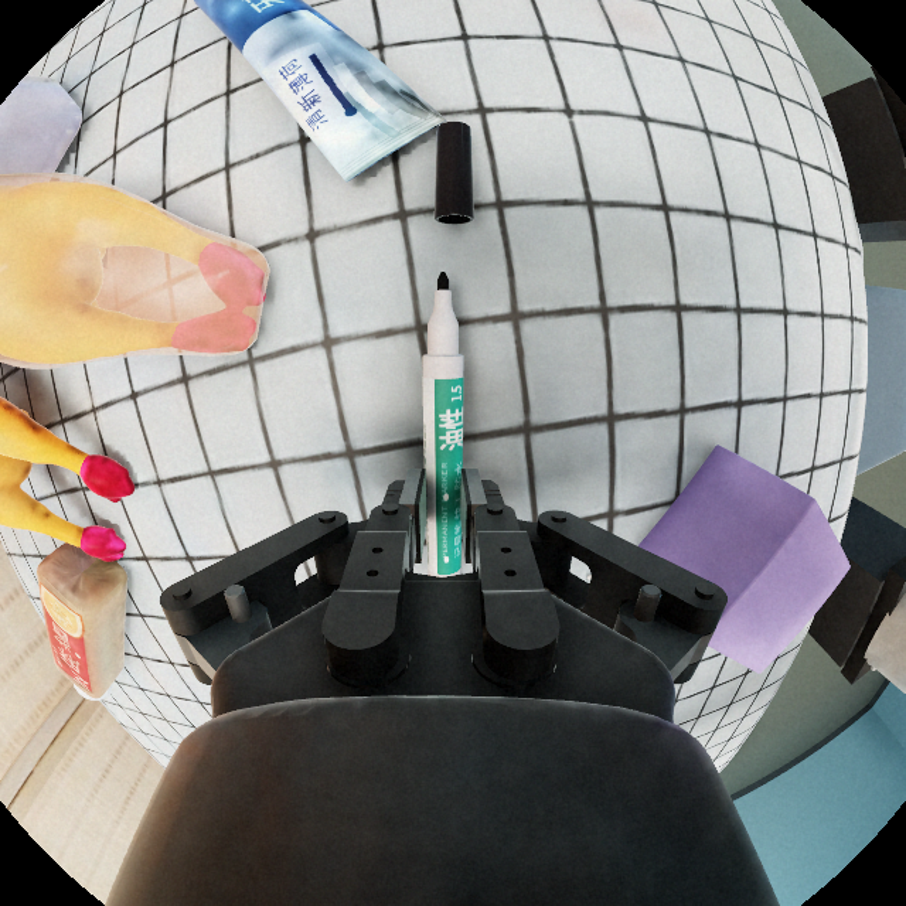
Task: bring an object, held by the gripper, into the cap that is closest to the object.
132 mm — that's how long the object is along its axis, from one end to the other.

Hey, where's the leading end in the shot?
(443, 272)

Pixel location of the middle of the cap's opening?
(454, 219)

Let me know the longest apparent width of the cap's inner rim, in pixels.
32 px

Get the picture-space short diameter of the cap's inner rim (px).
8 px

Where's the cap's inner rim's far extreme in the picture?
(454, 223)

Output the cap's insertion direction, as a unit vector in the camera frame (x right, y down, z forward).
[0.00, -0.95, -0.31]

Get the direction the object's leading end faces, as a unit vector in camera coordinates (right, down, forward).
[0.00, -0.96, -0.29]

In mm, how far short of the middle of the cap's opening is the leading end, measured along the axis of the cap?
21 mm

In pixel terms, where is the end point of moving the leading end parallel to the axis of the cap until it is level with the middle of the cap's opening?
(442, 217)

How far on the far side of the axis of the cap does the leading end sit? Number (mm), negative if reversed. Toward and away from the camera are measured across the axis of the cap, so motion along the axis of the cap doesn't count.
-3

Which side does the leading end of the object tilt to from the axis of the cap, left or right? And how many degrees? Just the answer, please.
0°

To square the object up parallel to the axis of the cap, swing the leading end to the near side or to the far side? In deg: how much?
Near side, 1°
